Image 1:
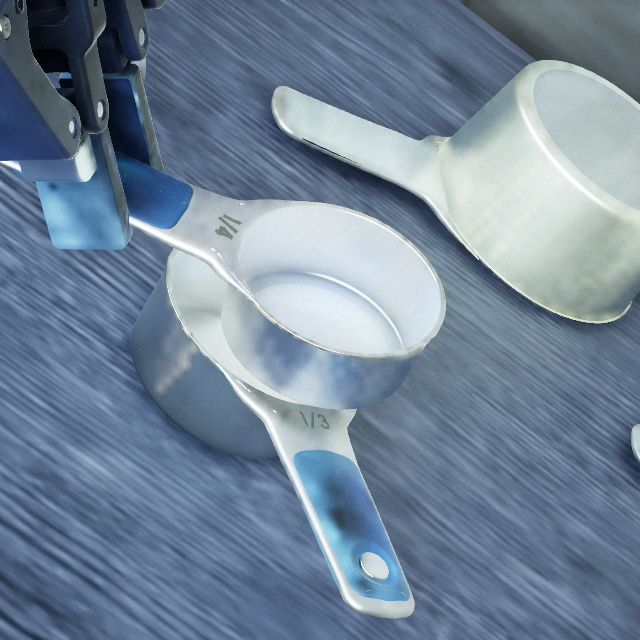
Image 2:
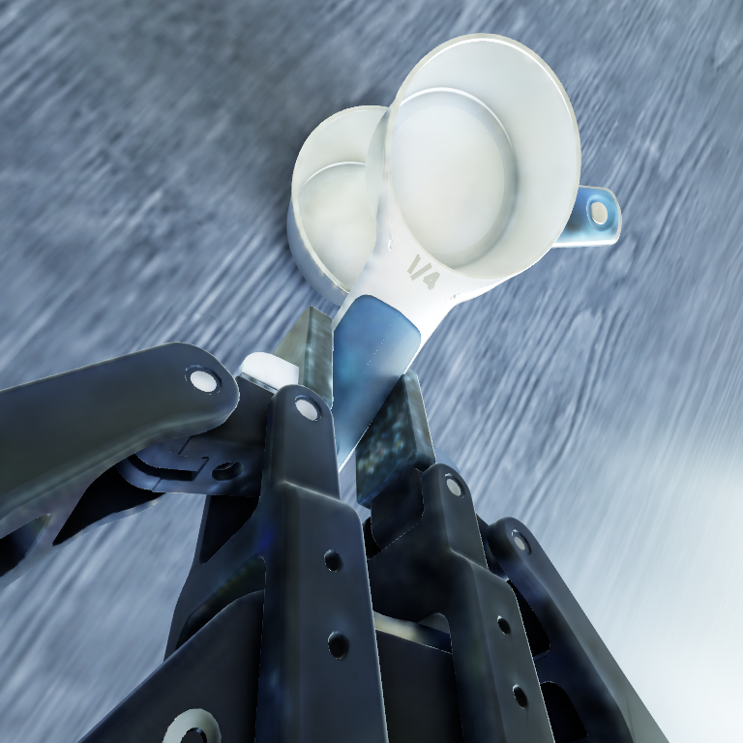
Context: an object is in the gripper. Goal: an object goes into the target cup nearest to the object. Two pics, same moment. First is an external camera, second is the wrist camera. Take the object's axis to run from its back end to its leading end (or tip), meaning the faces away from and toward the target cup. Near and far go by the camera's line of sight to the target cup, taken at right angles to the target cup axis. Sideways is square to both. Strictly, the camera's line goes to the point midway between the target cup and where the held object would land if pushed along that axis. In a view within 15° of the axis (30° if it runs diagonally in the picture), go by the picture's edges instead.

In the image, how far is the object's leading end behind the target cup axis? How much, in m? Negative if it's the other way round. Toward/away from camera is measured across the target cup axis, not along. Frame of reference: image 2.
0.0149
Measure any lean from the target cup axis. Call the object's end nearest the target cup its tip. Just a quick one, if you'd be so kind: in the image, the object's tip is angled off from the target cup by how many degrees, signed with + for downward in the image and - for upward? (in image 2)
-9°
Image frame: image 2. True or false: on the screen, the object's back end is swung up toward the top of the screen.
False
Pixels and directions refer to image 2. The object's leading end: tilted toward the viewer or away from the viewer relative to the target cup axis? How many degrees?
11 degrees away
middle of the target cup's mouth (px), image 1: (267, 317)
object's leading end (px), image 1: (313, 340)
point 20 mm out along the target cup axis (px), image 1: (305, 271)
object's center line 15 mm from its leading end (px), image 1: (330, 302)
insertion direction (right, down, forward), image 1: [-0.53, 0.64, 0.55]
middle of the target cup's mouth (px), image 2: (394, 207)
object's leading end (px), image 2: (445, 183)
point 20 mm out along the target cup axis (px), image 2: (424, 179)
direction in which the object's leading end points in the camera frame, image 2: [-0.34, -0.21, 0.92]
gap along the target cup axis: 0.0082 m
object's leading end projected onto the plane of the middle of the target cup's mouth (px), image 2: (431, 193)
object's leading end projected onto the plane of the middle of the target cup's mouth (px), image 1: (298, 359)
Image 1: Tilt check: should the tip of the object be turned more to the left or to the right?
left
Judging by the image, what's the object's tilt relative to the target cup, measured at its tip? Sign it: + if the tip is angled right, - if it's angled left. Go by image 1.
12°
